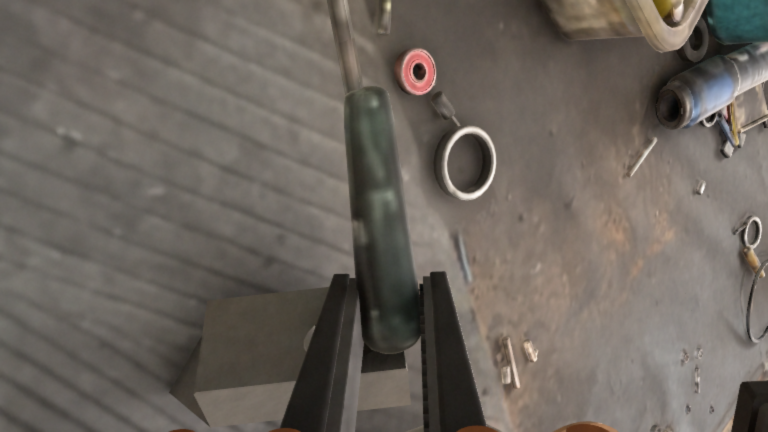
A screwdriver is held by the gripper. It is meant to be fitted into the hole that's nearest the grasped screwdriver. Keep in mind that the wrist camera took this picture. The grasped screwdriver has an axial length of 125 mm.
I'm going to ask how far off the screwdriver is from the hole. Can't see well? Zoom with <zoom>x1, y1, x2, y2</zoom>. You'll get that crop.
<zoom>270, 130, 570, 430</zoom>
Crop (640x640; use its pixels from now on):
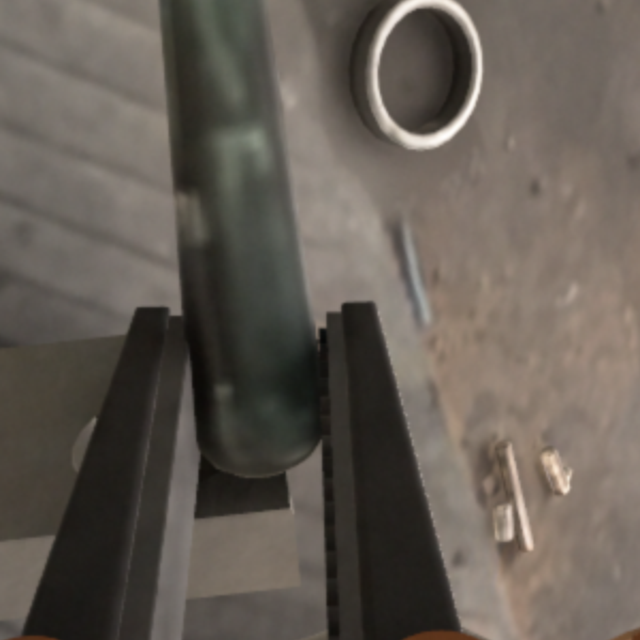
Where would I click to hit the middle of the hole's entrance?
(155, 442)
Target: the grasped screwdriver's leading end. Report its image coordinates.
(265, 468)
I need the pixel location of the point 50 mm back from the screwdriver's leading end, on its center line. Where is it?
(217, 117)
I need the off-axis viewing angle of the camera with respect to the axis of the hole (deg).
37°
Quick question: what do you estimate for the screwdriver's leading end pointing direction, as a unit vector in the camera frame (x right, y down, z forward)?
[0.12, 0.91, 0.40]
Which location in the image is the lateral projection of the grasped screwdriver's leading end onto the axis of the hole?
(154, 435)
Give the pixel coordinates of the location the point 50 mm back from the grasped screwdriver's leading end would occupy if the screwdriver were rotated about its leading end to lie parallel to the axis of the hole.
(233, 198)
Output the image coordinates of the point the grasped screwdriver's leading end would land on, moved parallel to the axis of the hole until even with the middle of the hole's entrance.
(266, 475)
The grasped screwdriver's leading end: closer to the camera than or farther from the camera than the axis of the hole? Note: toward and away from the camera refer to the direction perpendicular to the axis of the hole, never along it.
Closer
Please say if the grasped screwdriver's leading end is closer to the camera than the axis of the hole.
Yes
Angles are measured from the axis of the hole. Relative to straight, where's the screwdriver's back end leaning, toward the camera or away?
It's leaning away from the camera.
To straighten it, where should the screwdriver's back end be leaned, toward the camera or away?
It should be leaned toward the camera.
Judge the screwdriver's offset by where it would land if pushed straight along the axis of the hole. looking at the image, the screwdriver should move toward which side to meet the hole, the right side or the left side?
the left side
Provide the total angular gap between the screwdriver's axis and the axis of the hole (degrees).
20°
